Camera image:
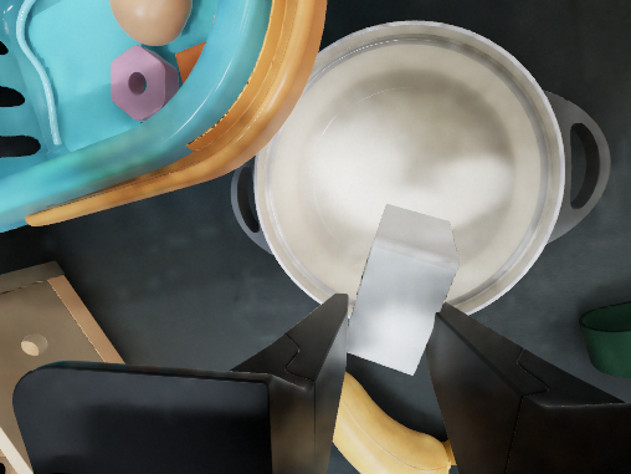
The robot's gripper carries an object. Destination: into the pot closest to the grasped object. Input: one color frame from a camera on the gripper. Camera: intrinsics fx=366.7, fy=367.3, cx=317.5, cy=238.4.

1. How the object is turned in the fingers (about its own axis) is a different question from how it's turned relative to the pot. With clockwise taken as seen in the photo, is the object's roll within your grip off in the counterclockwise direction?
No
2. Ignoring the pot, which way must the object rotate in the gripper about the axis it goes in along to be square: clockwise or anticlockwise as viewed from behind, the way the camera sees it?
anticlockwise
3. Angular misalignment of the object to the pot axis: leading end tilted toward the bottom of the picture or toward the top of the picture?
up
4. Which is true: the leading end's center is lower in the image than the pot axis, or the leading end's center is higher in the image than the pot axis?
lower
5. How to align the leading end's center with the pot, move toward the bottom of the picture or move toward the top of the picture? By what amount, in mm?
up, 24 mm
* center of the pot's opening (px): [392, 186]
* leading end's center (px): [401, 258]
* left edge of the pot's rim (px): [256, 184]
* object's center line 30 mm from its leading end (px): [395, 301]
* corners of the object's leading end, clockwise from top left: [386, 202], [449, 220], [414, 310], [359, 292]
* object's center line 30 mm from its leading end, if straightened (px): [396, 285]
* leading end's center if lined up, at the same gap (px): [389, 189]
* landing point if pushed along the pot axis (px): [403, 249]
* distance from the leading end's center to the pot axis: 25 mm
